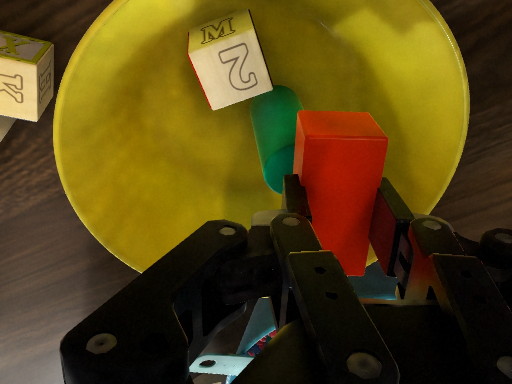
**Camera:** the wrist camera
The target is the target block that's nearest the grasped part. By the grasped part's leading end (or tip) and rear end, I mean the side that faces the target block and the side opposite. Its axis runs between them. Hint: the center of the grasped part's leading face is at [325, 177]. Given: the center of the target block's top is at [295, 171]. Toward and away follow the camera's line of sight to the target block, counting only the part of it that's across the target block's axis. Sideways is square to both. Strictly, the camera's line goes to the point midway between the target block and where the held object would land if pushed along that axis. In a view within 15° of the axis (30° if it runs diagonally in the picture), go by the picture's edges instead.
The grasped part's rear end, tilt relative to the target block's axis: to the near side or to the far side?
Near side

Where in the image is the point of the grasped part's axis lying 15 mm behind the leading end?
[330, 194]

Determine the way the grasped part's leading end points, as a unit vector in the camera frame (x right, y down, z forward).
[0.00, -0.47, 0.89]

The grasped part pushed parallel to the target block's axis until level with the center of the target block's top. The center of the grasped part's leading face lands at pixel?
[321, 167]

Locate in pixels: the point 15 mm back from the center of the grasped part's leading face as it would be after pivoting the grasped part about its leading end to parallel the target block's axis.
[334, 199]

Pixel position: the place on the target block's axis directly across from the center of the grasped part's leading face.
[298, 182]
